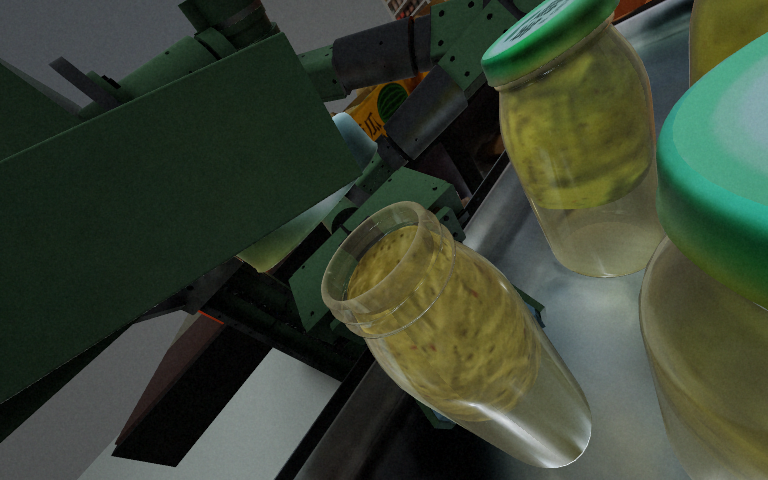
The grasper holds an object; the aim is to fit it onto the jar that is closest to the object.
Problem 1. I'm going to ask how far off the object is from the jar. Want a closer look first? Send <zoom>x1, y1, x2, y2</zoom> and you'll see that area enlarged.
<zoom>210, 100, 500, 390</zoom>
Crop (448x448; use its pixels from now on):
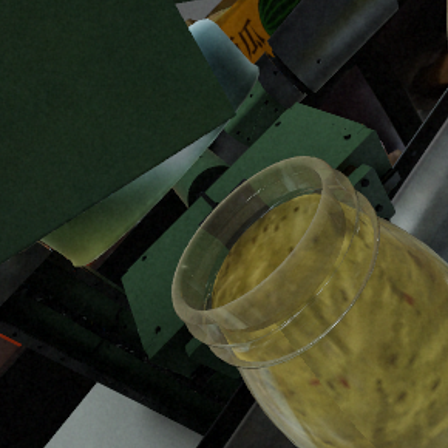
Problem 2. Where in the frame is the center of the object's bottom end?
x=168, y=163
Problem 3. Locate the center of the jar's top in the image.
x=243, y=228
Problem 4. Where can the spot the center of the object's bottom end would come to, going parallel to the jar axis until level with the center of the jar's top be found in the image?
x=230, y=222
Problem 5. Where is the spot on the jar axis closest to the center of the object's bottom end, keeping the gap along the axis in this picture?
x=176, y=164
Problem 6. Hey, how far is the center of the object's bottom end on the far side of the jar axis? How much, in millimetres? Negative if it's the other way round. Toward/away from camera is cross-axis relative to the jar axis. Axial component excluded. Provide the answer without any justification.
7
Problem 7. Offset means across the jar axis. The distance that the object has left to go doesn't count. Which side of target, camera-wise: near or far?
Far.
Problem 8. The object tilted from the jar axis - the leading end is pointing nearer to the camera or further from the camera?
nearer
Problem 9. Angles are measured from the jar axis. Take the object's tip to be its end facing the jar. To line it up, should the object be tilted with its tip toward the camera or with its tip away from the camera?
Tilt it 4° with its tip away from the camera.
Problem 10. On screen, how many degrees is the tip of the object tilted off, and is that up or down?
2°, up
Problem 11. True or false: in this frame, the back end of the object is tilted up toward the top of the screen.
False
